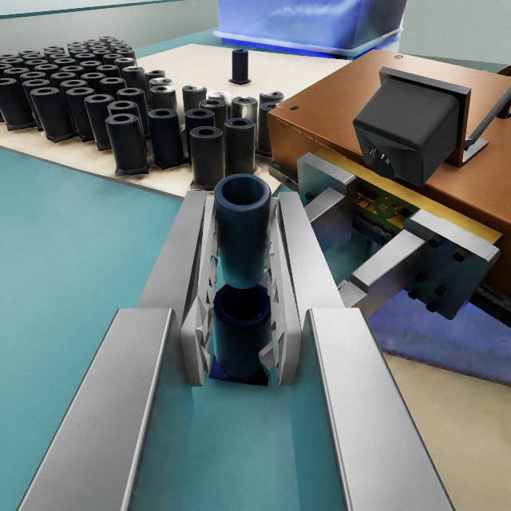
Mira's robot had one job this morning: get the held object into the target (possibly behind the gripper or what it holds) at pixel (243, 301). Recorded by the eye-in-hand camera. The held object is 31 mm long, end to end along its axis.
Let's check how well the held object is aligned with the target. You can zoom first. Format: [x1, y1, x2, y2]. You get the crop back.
[100, 130, 370, 400]
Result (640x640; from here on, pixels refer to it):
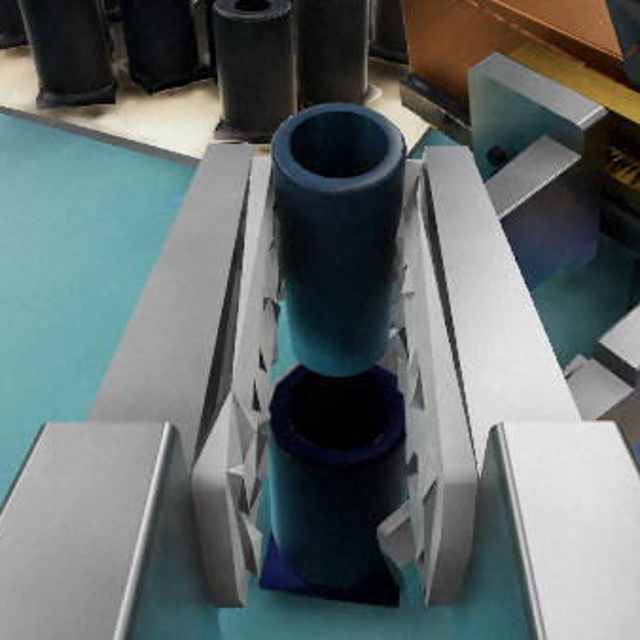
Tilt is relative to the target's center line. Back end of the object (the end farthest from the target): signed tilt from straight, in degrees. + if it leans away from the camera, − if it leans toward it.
-11°
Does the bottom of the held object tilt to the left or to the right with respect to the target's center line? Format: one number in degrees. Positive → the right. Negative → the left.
0
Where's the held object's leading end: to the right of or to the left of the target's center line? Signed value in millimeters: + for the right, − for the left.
0
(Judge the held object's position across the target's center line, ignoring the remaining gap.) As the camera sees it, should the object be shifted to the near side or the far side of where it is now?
the near side
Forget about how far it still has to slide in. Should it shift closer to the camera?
Yes
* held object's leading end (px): [339, 335]
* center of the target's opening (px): [340, 405]
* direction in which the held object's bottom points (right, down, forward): [-0.03, 0.61, 0.79]
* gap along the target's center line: 8 mm
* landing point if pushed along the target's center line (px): [338, 381]
